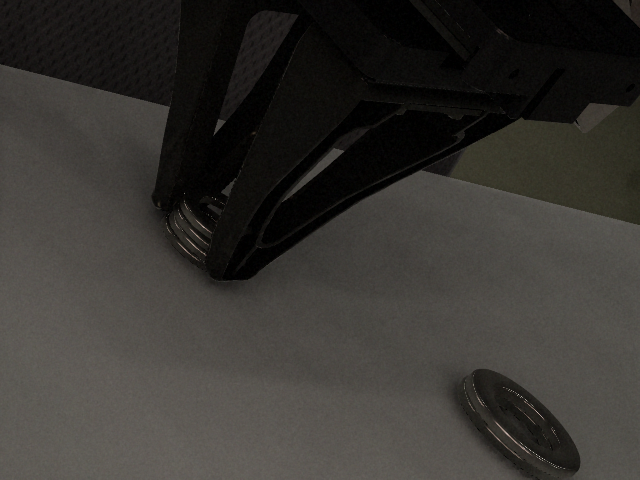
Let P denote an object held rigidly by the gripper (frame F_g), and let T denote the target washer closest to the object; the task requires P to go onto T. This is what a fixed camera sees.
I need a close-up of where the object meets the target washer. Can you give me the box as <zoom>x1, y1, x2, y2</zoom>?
<zoom>130, 170, 260, 300</zoom>
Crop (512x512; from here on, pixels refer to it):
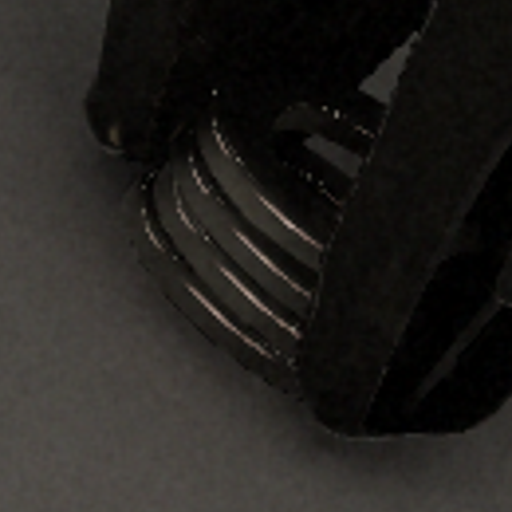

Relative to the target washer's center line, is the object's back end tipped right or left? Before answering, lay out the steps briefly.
Leading end at (339, 196)
10 mm back along its center line: (429, 69)
If it were straight, that would be at (444, 70)
The difference has a component of 12.5 px left
At about 17.47 px/mm, that's 12.5 / 17.47 = 0.7 mm
Its back end leans asin(0.7 / 10) = 4° that way, so its leading end points right
Answer: Left

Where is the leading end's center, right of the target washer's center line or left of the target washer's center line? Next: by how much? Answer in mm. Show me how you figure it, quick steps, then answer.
Leading end at (339, 196), target washer at (323, 222)
Gap along the axis ≈ 2.0 mm
Pushed straight on, it lands at (318, 221)
Its miss has a component of 5.1 px left
Scale that way ≈ 17.3 px/mm
Offset = 5.1 / 17.3 = 0.3 mm
Answer: Left, 0.3 mm

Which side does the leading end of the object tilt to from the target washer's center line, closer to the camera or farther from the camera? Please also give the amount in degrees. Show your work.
If it were straight, the object would be seen about 70° from end-on
It's seen about 63° from end-on
Its back end leans 70 - 63 = 7° closer to the camera, so its leading end points farther from the camera
Answer: Farther, 7 deg
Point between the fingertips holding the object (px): (265, 280)
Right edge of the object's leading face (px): (476, 296)
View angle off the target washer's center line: 70 deg
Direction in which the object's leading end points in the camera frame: [-0.54, 0.72, 0.44]
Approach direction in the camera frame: [-0.62, 0.72, 0.31]
